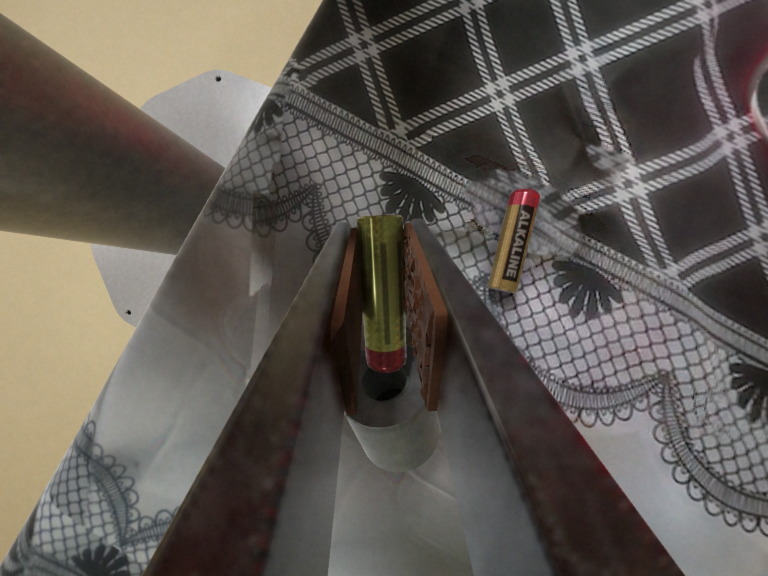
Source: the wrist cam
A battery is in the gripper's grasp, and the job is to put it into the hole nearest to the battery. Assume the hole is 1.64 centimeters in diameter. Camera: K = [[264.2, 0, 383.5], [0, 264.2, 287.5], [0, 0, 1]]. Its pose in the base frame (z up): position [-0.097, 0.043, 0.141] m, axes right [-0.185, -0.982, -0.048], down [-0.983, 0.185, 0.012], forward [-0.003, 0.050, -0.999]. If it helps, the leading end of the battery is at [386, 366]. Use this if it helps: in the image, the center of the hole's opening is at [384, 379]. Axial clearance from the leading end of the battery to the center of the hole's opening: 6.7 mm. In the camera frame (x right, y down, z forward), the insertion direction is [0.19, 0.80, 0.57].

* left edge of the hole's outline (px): [362, 386]
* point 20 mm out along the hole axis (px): [371, 341]
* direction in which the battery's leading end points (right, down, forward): [0.04, 0.97, 0.25]
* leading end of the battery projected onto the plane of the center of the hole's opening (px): [390, 378]
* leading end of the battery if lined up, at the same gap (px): [380, 367]
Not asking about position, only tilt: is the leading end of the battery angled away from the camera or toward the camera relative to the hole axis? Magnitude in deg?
toward, 19°
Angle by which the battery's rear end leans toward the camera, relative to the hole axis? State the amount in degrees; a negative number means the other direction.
-19
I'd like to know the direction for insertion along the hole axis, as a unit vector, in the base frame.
[-0.82, -0.01, -0.57]
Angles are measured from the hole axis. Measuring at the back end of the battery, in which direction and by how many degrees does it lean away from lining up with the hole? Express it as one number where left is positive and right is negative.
-13°
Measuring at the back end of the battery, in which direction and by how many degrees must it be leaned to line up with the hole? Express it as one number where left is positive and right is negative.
+13°
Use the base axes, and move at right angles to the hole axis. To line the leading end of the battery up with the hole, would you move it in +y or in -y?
+y
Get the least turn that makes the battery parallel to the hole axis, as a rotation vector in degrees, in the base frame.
[-5, -21, 8]
